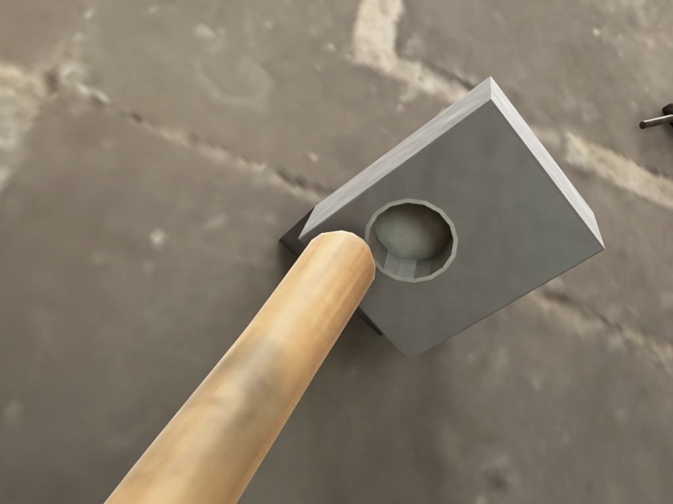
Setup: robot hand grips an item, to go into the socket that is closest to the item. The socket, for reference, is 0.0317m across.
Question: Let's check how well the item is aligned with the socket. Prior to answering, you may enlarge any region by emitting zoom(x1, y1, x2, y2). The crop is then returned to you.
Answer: zoom(160, 90, 530, 460)
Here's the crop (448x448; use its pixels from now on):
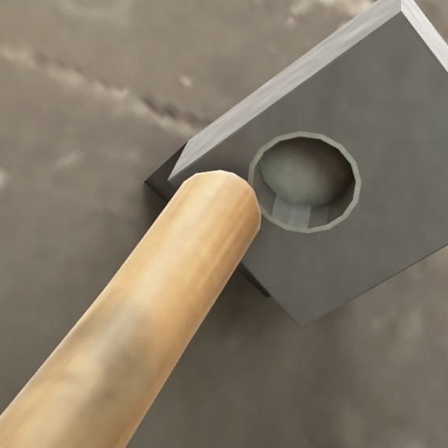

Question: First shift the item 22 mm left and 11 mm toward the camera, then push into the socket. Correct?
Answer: No. That move goes the wrong way. Swing the item's back end 6 degrees right and 5 degrees toward the camera, pivoting on its leading end. Shift the item 22 mm right and 11 mm toward the camera. Then guide it straight in.

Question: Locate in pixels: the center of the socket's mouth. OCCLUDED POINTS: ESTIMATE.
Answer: (303, 183)

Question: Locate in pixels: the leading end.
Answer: (224, 200)

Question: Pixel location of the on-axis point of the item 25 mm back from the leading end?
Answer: (199, 243)

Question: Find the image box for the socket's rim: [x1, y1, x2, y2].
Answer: [253, 137, 354, 227]

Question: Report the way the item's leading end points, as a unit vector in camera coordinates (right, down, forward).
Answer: [0.31, -0.49, 0.81]

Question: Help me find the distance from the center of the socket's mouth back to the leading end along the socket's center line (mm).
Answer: 4

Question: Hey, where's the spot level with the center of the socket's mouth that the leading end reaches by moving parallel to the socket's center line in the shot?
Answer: (226, 194)

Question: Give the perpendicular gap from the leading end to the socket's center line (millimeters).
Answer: 25
